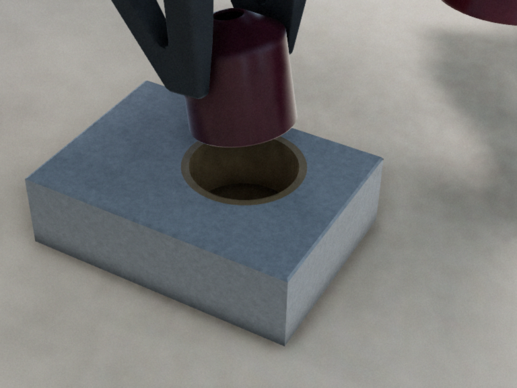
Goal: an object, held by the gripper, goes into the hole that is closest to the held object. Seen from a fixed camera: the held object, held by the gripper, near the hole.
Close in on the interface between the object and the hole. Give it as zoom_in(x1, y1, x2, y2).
zoom_in(60, 0, 380, 320)
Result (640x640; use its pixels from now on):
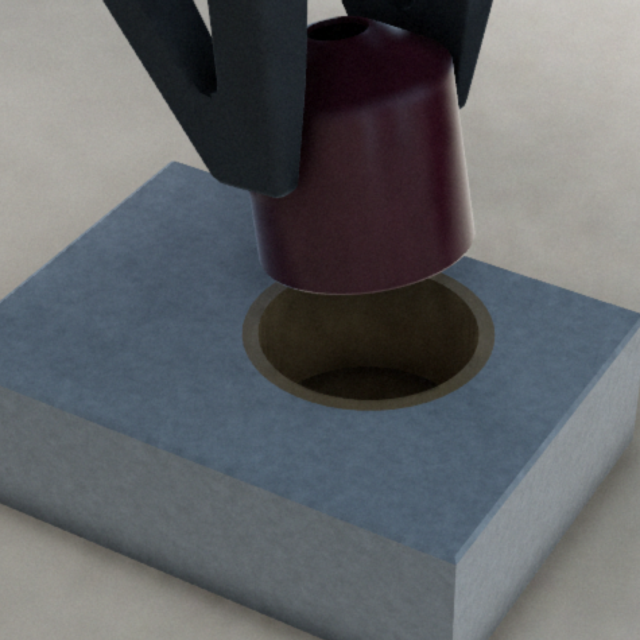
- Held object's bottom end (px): (367, 245)
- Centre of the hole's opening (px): (368, 330)
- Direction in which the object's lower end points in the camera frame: [0.12, 0.86, 0.50]
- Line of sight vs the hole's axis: 53°
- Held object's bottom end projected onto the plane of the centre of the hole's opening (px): (366, 328)
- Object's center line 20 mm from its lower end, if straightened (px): (368, 121)
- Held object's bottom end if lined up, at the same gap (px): (369, 247)
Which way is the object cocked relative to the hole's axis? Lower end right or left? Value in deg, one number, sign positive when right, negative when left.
8
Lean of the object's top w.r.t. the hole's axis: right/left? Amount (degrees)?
8° left
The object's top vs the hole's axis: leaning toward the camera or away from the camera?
Away
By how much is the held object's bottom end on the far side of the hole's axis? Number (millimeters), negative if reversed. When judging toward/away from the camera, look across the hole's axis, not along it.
0
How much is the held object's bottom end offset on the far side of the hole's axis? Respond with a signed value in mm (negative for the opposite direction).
0
